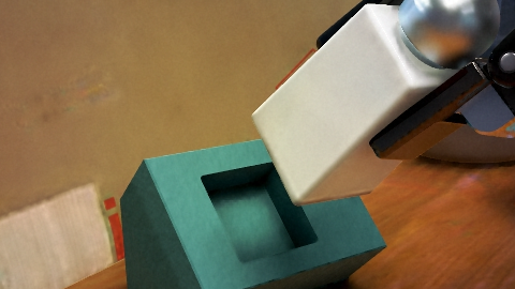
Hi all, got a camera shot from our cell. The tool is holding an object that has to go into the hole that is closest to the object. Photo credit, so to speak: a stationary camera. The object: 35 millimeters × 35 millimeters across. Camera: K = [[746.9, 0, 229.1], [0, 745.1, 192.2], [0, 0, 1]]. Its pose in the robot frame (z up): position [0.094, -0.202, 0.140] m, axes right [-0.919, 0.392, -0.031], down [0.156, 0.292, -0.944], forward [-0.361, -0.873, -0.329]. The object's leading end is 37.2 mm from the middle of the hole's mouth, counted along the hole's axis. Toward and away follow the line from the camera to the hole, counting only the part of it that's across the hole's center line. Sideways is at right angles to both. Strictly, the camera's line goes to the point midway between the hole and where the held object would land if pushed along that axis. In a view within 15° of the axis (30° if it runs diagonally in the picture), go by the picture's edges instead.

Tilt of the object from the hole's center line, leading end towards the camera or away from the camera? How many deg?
towards, 4°

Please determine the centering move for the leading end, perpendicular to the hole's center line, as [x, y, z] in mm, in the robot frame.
[0.3, -0.3, 0.4]

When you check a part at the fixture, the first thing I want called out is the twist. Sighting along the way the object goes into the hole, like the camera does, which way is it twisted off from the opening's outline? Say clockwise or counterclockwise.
clockwise

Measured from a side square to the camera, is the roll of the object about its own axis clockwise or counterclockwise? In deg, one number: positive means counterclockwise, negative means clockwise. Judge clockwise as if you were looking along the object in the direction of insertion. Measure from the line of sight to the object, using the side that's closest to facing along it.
-27

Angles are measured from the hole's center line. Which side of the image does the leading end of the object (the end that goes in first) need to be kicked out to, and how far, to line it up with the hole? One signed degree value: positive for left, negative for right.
-3°
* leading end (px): (310, 156)
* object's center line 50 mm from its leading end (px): (407, 60)
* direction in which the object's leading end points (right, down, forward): [-0.47, 0.51, 0.72]
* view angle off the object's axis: 50°
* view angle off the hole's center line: 41°
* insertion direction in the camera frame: [-0.40, 0.50, 0.77]
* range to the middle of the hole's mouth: 27.6 cm
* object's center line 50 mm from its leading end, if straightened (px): (397, 59)
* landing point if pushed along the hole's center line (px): (261, 210)
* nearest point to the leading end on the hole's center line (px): (309, 154)
